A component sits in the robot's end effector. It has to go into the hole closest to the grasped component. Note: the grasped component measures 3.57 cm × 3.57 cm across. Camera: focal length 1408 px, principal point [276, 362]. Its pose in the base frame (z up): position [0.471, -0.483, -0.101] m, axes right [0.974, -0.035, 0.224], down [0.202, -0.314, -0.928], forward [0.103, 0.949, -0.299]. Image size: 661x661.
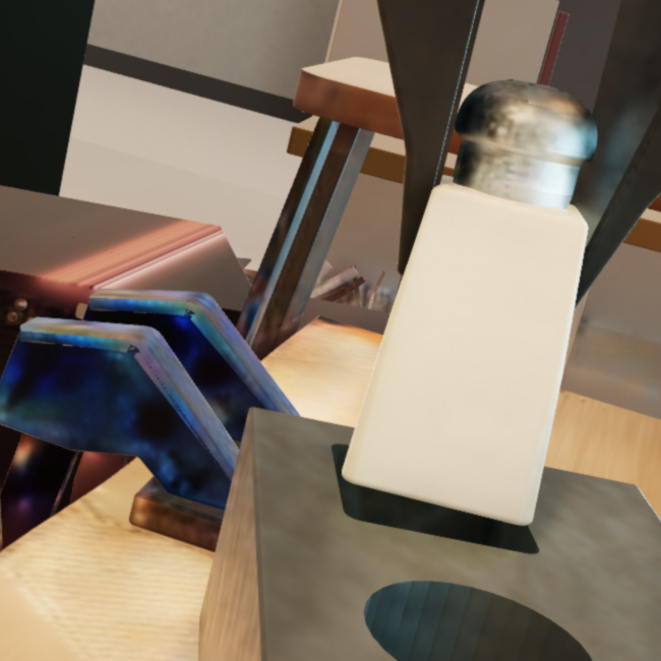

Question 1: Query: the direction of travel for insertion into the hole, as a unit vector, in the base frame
[0.00, 0.00, -1.00]
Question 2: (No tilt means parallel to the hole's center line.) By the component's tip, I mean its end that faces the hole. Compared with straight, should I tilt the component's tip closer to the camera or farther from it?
Farther from the camera.
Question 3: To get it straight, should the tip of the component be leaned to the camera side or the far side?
Lean it 4° to the far side.
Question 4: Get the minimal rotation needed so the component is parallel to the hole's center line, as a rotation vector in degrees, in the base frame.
[4, 1, 0]
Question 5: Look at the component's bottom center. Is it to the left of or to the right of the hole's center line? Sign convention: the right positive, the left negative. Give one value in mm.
+0.3
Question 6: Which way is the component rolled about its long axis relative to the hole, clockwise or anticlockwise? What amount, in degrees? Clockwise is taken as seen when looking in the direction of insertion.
Clockwise, 11°
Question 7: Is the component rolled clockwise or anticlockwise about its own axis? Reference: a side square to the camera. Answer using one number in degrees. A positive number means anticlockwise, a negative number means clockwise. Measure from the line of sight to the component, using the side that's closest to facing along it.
+3
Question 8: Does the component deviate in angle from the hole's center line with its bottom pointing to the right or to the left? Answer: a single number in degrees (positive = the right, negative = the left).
+1
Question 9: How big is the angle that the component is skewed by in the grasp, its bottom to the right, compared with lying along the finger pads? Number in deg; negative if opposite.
-1
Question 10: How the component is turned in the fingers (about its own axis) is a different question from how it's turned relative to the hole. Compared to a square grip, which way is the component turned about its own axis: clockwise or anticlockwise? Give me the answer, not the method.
Clockwise
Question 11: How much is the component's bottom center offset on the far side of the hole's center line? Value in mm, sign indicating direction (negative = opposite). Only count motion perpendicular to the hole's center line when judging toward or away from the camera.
-0.7
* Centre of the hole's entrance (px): [430, 495]
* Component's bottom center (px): [437, 477]
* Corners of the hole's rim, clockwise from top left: [330, 441], [504, 476], [542, 556], [344, 517]
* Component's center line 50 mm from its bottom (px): [501, 225]
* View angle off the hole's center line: 69°
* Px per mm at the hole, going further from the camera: 1.9
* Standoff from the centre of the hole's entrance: 4.3 mm
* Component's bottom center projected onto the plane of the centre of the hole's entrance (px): [431, 497]
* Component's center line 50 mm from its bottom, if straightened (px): [507, 230]
